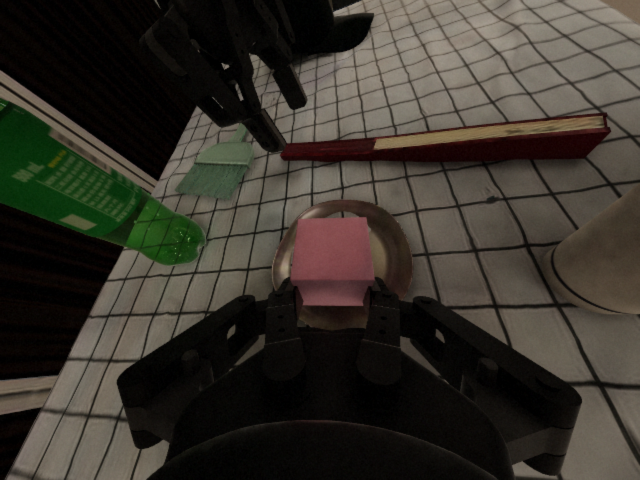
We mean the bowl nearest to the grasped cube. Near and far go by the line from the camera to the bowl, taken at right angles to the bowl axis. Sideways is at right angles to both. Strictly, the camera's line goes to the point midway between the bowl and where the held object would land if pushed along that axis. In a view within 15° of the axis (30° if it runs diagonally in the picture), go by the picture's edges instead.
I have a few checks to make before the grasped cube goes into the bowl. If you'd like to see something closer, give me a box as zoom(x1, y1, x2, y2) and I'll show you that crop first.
zoom(150, 140, 490, 480)
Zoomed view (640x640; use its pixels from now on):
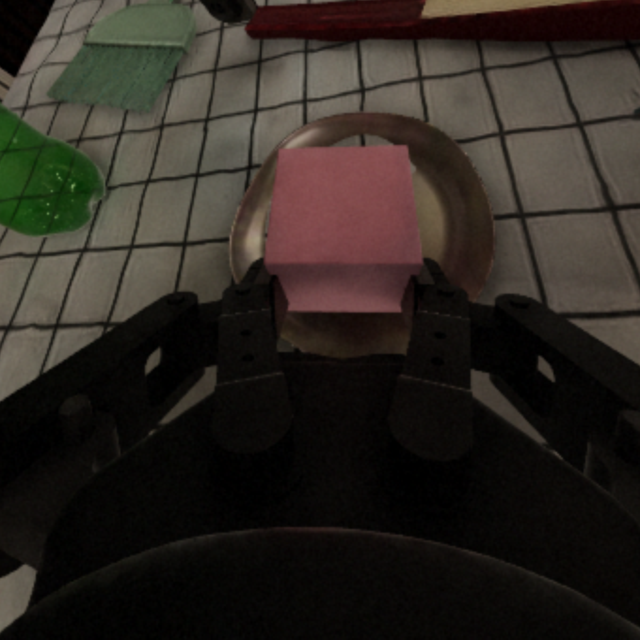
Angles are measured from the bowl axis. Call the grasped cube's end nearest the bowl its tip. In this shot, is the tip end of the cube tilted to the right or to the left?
It's tilted to the left.
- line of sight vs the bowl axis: 25 degrees
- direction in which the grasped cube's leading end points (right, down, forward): [0.06, 0.58, 0.81]
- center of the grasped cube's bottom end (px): x=343, y=257
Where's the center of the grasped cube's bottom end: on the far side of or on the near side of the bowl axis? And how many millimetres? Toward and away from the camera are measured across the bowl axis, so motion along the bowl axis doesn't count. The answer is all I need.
near side, 23 mm
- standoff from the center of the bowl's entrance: 14 mm
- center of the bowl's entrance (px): x=348, y=217
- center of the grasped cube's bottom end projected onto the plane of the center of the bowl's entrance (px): x=349, y=265
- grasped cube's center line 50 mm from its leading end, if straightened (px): x=313, y=216
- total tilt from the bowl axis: 14 degrees
